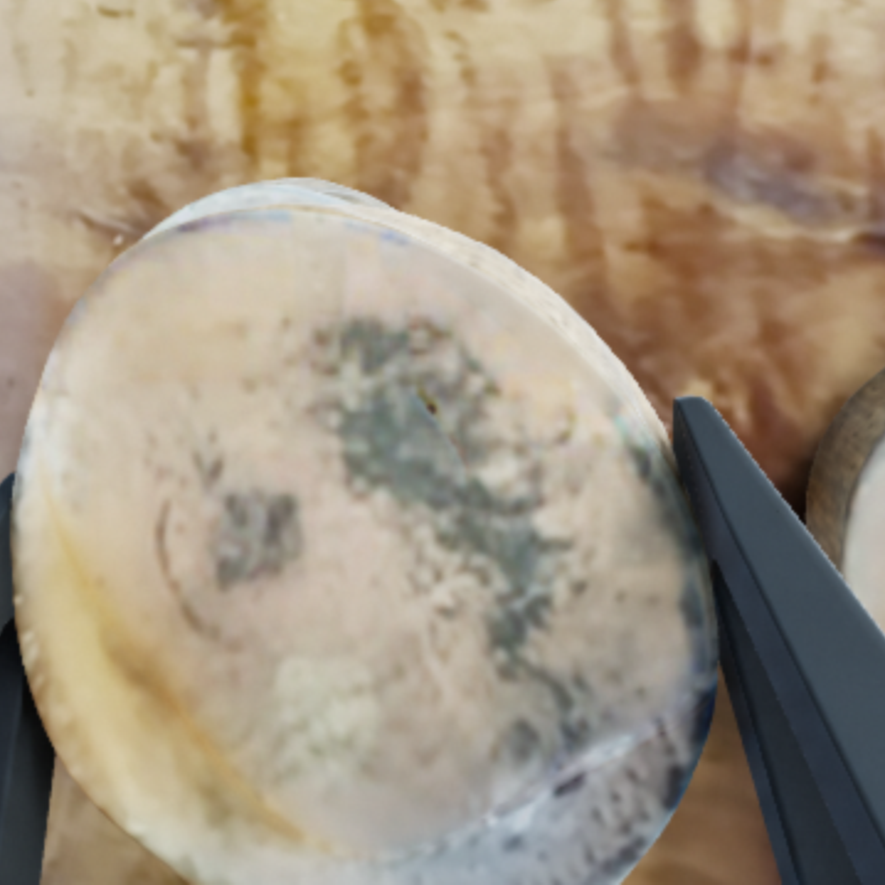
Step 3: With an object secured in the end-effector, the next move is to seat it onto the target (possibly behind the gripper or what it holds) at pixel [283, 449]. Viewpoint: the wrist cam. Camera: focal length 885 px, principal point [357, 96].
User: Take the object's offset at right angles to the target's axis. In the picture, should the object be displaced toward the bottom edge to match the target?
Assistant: No

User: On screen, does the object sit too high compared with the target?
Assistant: No

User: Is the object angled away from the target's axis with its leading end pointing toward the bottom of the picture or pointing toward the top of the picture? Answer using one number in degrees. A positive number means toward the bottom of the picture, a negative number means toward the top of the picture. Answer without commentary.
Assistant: -2

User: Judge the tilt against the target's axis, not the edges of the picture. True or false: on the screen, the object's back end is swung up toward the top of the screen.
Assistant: False

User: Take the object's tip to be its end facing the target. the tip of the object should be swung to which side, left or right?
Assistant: right

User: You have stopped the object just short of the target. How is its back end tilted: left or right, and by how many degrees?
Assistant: Right, 5°

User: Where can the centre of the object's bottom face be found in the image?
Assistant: [378, 486]

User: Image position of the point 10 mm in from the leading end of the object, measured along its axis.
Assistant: [368, 512]

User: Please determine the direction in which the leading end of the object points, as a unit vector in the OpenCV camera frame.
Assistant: [0.14, 0.13, 0.98]

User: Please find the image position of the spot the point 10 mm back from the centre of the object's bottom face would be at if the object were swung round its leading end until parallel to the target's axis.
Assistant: [360, 508]

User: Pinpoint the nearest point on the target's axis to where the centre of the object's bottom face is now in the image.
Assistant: [263, 463]

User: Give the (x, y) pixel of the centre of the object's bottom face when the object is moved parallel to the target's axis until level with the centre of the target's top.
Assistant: [391, 469]

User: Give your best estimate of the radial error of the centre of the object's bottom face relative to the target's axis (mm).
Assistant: 15.9 mm
